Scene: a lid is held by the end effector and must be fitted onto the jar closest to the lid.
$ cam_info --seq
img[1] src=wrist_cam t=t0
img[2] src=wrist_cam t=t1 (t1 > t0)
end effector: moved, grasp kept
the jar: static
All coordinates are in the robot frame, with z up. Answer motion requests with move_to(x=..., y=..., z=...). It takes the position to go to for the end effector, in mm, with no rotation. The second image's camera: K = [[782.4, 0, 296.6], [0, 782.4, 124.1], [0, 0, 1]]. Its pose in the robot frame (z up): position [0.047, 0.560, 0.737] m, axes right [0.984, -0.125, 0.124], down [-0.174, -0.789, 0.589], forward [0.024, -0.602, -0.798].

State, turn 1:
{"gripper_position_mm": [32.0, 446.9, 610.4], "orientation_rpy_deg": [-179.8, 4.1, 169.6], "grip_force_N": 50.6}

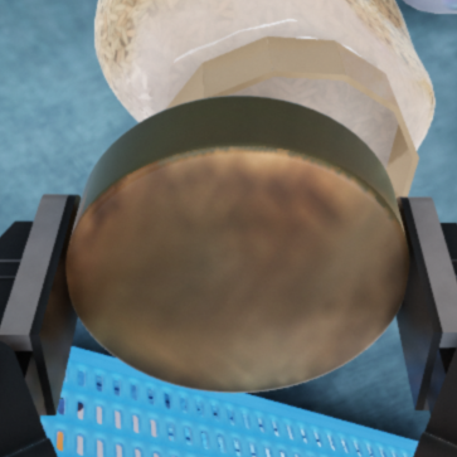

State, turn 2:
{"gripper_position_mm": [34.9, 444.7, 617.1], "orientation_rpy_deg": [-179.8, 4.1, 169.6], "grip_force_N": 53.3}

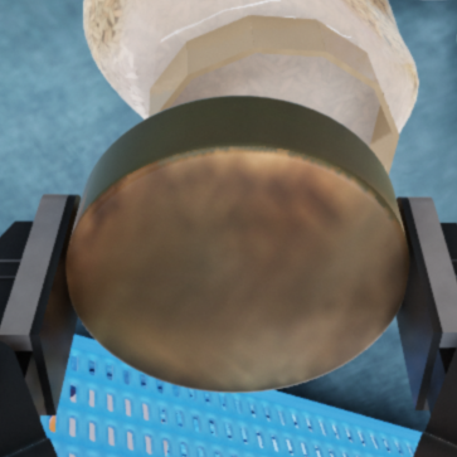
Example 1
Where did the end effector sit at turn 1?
[32.0, 446.9, 610.4]

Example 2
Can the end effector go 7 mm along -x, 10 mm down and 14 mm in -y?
move_to(x=27.9, y=430.7, z=607.1)
